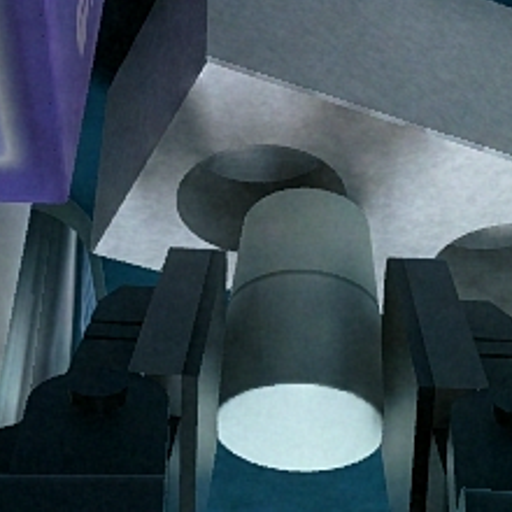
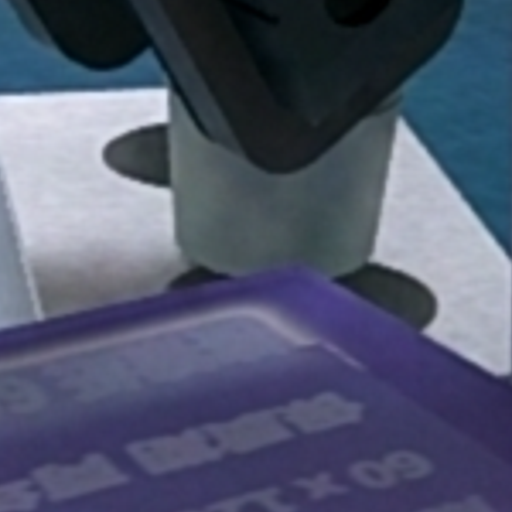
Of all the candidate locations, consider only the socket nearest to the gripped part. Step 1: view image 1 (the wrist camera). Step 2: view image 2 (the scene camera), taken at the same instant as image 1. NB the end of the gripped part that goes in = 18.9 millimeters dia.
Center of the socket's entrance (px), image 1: [261, 202]
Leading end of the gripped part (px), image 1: [306, 226]
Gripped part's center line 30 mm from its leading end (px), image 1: [299, 430]
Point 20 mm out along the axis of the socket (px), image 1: [262, 328]
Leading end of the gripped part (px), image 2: [274, 244]
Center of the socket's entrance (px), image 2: [298, 301]
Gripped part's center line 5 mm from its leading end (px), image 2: [277, 187]
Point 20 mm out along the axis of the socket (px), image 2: [302, 63]
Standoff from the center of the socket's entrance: 2.8 mm
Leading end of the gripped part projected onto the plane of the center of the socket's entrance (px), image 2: [273, 275]
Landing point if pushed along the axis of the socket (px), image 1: [305, 210]
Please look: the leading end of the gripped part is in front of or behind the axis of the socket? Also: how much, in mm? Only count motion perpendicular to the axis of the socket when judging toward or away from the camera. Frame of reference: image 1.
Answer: Behind, 1.9 mm
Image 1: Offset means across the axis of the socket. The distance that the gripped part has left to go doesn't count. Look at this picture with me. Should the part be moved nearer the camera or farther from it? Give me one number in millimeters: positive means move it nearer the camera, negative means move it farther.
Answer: +1.9 mm
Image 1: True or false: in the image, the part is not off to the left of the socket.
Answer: True
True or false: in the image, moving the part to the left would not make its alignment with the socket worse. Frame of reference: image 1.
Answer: True
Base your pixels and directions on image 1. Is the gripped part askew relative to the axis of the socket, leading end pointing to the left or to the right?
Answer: Right
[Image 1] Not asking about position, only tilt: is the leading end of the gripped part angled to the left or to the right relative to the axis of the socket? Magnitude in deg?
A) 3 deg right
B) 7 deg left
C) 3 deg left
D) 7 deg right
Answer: A
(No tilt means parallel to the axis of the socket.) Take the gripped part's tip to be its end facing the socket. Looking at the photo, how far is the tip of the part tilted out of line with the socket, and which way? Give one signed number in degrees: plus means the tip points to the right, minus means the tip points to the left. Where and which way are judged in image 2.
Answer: -3°
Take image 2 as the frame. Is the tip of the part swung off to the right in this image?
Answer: No.
